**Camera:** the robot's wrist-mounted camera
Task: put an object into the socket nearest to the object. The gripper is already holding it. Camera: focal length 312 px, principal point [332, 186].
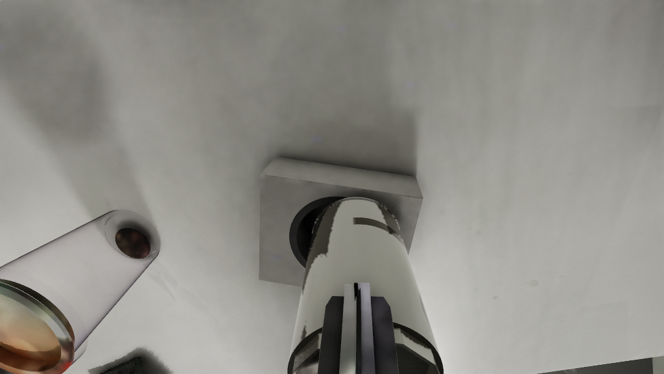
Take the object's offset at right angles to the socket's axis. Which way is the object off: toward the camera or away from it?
Toward the camera, 14.4 mm.

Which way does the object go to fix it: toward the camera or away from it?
Away from the camera, 14.4 mm.

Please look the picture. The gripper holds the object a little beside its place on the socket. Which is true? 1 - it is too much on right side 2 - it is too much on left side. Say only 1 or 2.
1

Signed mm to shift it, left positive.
14.6 mm

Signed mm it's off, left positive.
-14.6 mm

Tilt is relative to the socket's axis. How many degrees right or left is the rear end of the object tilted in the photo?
4° right.

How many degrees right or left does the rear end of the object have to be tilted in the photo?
4° left.

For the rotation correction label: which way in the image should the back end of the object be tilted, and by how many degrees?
Left, 4°
